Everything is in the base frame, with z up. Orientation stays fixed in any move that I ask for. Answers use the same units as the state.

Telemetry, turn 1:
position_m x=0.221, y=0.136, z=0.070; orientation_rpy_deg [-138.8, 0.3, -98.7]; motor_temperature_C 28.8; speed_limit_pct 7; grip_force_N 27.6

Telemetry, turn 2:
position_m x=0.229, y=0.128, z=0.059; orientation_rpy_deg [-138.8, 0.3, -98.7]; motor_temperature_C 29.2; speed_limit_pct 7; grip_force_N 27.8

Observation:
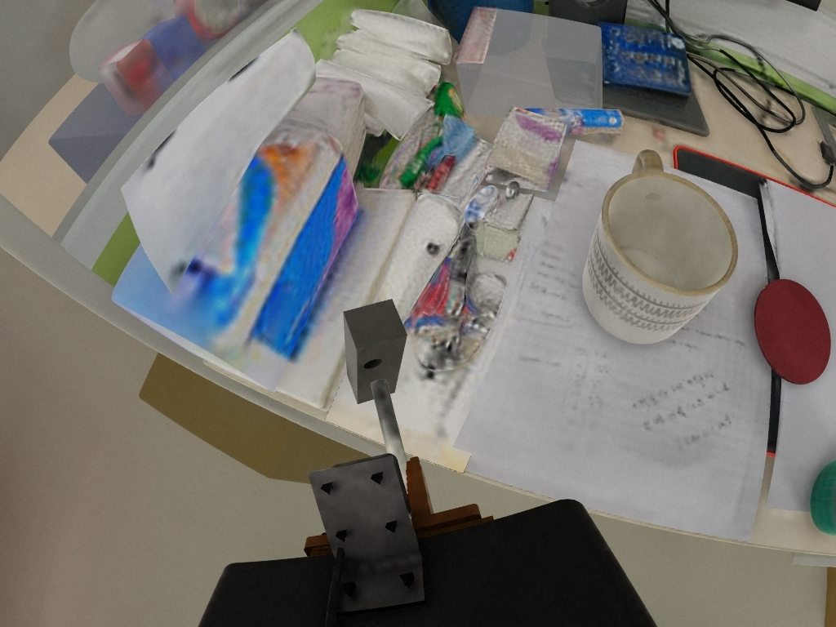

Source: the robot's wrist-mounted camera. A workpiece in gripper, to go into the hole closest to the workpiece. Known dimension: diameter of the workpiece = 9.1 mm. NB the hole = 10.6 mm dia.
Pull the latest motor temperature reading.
29.2 C

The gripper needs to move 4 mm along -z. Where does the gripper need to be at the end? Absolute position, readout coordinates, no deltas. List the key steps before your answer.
Now at x=0.229, y=0.128, z=0.059
Move by x=0.000, y=0.000, z=-0.004
x: 0.229 + 0.000 = 0.229
y: 0.128 + 0.000 = 0.128
z: 0.059 - 0.004 = 0.055
=> x=0.229, y=0.128, z=0.055
